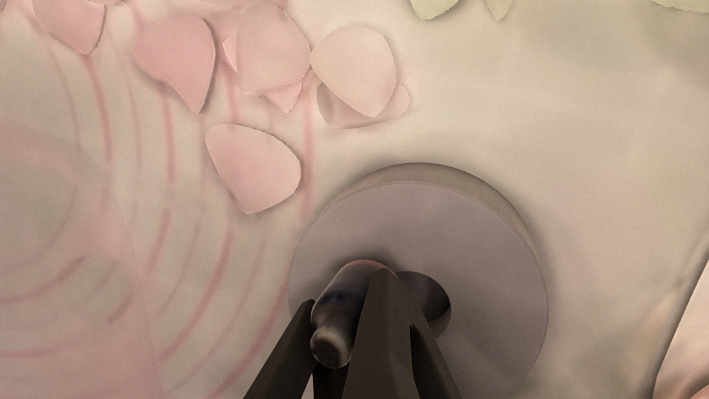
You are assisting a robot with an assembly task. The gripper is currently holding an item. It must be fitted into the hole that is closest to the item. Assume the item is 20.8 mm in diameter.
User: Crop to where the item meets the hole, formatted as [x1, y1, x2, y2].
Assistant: [260, 140, 510, 390]
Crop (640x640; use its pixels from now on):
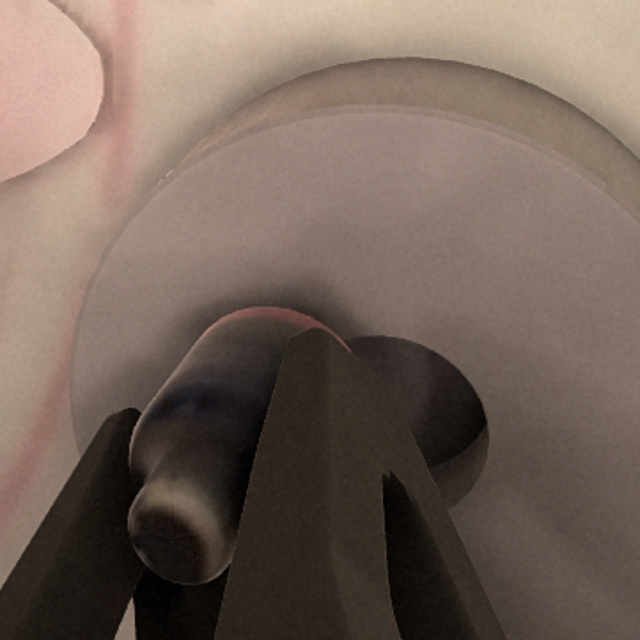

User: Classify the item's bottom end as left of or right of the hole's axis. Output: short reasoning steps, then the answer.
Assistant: Leading end at (277, 396), hole at (383, 431)
Gap along the axis ≈ 3.9 mm
Pushed straight in, it lands at (284, 381)
Its miss has a component of 110.7 px left
Scale that way ≈ 9.17 px/mm
Offset = 110.7 / 9.17 = 12.1 mm
Answer: Left

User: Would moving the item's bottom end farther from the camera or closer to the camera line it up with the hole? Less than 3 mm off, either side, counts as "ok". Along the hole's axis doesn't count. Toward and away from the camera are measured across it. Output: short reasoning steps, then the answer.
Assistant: Leading end at (277, 396), hole at (383, 431)
Gap along the axis ≈ 3.9 mm
Pushed straight in, it lands at (284, 381)
Its miss has a component of 11.5 px closer to the camera
Scale that way ≈ 8.11 px/mm
Offset = 11.5 / 8.11 = 1.4 mm
Answer: ok

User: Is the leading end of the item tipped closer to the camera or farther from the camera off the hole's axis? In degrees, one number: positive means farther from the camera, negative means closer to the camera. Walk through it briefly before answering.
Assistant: If it were straight, the item would be seen about 29° from end-on
It's seen about 28° from end-on
Its back end leans 29 - 28 = 1° closer to the camera, so its leading end points farther from the camera
Answer: 1
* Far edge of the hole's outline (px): (351, 516)
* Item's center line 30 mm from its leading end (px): (180, 532)
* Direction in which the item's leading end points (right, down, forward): [0.30, -0.21, 0.93]
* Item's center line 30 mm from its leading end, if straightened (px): (205, 551)
